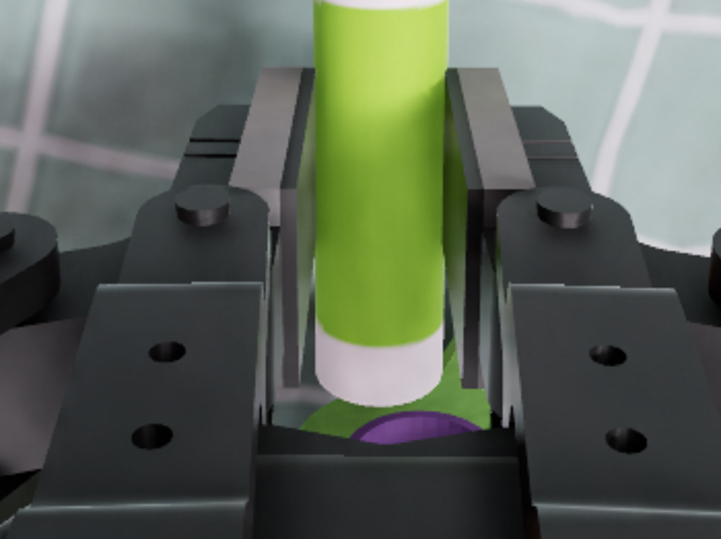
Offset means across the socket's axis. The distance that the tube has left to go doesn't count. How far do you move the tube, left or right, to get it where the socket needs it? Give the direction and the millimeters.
5.7 mm right

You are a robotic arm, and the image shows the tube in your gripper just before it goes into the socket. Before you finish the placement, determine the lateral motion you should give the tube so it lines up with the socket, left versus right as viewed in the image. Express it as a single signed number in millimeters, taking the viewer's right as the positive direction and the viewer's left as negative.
+5.7 mm

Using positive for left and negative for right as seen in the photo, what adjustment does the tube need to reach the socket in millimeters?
-5.7 mm

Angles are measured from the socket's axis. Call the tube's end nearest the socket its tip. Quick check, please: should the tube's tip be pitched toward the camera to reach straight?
No

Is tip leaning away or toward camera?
toward

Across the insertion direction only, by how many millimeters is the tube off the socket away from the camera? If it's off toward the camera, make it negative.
+6.9 mm

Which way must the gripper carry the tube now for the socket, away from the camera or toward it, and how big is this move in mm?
Toward the camera, 6.9 mm.

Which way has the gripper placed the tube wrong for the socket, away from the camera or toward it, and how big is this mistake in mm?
Away from the camera, 6.9 mm.
